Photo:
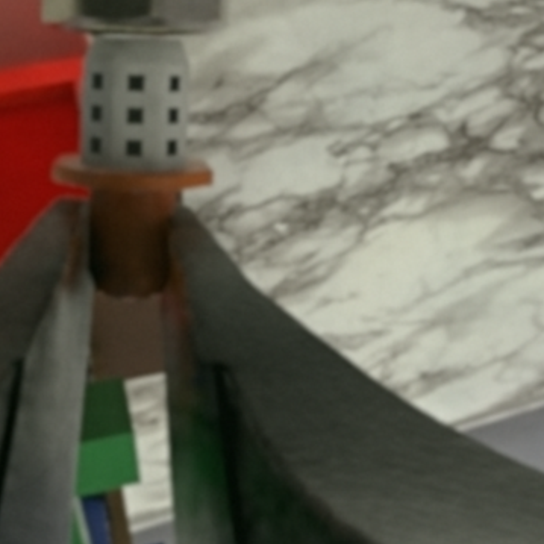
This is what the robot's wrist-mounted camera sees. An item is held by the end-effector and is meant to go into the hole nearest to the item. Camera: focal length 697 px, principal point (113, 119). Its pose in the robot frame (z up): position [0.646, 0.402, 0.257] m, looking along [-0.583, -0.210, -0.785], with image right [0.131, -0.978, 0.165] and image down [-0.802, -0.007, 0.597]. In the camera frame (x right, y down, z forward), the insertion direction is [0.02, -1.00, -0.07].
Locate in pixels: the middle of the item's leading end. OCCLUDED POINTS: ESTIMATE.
(137, 38)
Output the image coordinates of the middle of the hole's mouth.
(136, 30)
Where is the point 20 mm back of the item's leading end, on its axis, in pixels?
(133, 159)
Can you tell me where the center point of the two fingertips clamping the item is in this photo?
(130, 192)
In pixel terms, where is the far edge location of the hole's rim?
(136, 34)
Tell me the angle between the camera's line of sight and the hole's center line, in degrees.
86°
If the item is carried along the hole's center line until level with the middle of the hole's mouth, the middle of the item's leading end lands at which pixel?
(137, 34)
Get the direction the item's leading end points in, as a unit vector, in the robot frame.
[0.85, 0.00, -0.52]
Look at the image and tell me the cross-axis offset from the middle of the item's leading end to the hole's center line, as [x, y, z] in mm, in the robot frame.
[5.9, 2.8, 9.1]
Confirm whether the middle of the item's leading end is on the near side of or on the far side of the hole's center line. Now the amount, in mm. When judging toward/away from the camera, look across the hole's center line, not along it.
Can't tell exactly from this view: probably between 6.0 mm to the far side and 21.0 mm to the far side. A closer look or another angle would help.
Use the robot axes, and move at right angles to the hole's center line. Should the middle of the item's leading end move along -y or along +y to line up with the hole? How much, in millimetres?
+y, 2.8 mm
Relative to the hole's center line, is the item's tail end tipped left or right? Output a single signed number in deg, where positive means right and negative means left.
-1
